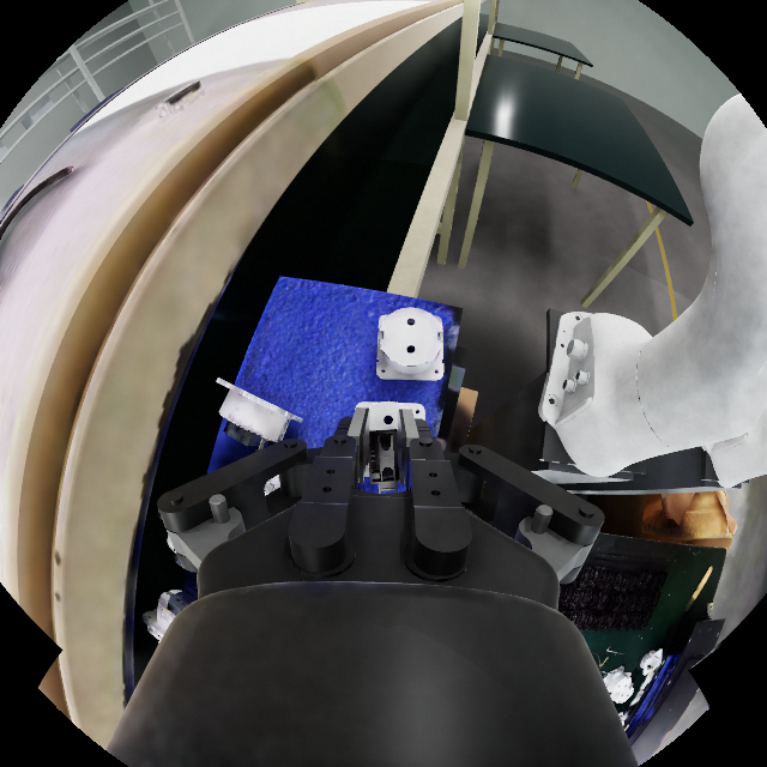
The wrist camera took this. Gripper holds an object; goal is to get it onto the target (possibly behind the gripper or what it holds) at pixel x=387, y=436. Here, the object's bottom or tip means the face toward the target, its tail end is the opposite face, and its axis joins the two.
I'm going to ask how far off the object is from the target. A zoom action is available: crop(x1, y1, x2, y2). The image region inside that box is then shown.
crop(270, 370, 440, 540)
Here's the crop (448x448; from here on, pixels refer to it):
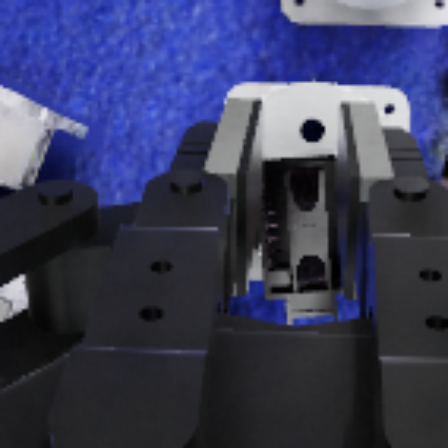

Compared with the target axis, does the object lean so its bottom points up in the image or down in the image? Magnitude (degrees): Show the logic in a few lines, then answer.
Bottom at (304, 229)
10 mm back along its center line: (303, 242)
If it were straight, that would be at (301, 226)
The difference has a component of 16.4 px down in the image
At about 5.06 px/mm, that's 16.4 / 5.06 = 3.2 mm
Its tail end leans asin(3.2 / 10) = 19° that way, so its bottom points up in the image
Answer: Up, 19°

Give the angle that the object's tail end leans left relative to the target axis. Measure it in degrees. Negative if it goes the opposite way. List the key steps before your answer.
Bottom at (304, 229)
10 mm back along its center line: (303, 242)
If it were straight, that would be at (301, 226)
The difference has a component of 2.0 px right
At about 5.11 px/mm, that's 2.0 / 5.11 = 0.4 mm
Its tail end leans asin(0.4 / 10) = 2° that way, so its bottom points left
Answer: -2

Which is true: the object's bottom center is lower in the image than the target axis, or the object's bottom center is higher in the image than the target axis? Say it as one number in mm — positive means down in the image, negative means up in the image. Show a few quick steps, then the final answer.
Bottom at (304, 229), target at (310, 173)
Gap along the axis ≈ 6.3 mm
Pushed straight on, it lands at (305, 231)
Its miss has a component of 57.8 px down in the image
Scale that way ≈ 4.58 px/mm
Offset = 57.8 / 4.58 = 12.6 mm
Answer: 12.6

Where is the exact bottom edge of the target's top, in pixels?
(310, 269)

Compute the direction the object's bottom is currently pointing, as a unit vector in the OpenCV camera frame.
[0.01, -0.03, 1.00]

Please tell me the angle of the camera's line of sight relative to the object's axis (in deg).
15°

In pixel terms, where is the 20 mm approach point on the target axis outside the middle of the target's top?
(306, 160)

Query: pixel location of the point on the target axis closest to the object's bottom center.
(309, 169)
